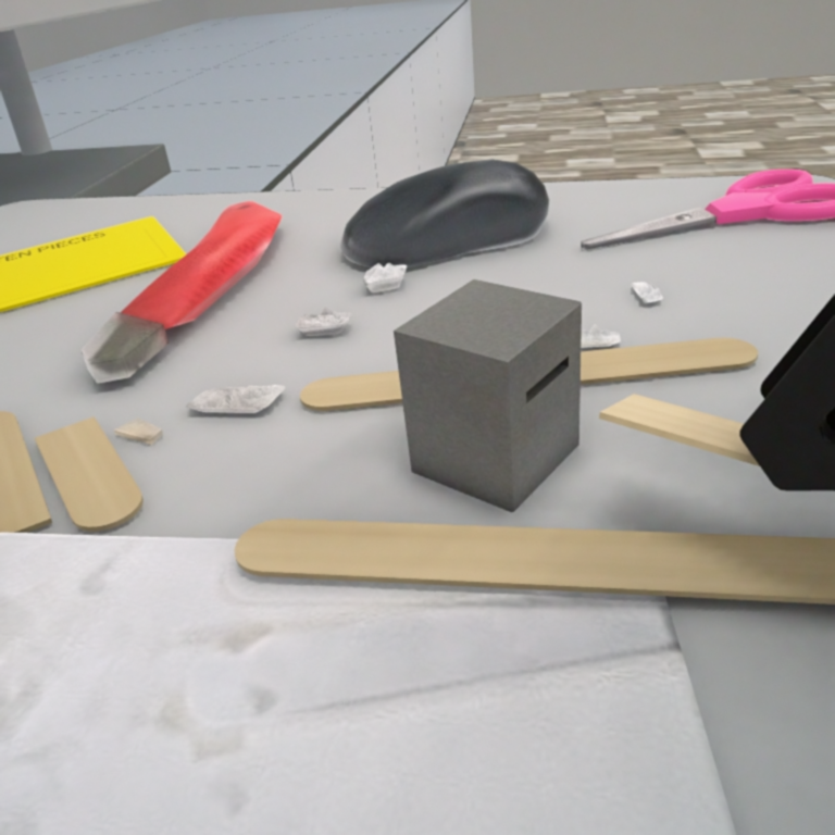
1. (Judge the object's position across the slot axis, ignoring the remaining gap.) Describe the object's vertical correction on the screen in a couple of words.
Move it up
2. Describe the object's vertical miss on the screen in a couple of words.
Too far down
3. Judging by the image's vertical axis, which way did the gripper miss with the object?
Down
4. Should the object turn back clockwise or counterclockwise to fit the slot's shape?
counterclockwise
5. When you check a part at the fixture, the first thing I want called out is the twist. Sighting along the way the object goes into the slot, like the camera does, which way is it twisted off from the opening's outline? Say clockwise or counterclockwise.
clockwise
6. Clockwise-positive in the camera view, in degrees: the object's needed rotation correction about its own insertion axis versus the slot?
-15°
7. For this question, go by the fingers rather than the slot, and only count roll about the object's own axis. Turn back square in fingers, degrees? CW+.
-4°
